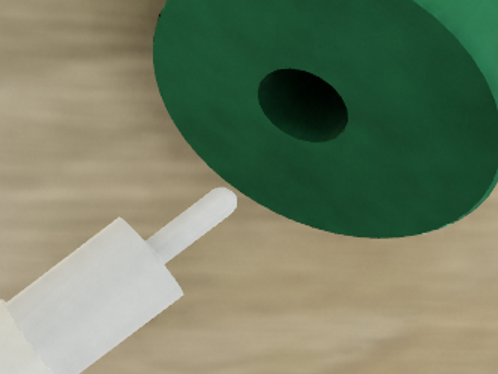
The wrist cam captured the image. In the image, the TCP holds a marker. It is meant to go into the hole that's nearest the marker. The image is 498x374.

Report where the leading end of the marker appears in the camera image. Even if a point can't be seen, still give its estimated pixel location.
(233, 192)
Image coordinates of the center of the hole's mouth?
(301, 106)
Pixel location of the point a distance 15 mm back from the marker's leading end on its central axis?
(114, 283)
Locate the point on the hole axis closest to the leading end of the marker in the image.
(213, 207)
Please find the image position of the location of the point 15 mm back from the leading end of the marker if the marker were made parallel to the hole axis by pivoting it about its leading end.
(148, 292)
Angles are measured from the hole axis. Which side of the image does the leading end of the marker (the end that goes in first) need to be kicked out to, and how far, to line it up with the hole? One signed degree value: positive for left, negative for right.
11°
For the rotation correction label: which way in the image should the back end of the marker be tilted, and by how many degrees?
Right, 11°
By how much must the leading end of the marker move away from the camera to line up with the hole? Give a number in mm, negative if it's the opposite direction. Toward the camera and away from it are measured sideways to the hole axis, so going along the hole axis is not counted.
+4.1
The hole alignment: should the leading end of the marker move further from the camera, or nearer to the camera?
further
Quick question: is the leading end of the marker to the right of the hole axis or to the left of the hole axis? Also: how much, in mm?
0.5 mm right
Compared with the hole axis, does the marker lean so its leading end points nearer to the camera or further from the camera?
nearer
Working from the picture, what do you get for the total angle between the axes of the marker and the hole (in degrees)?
27
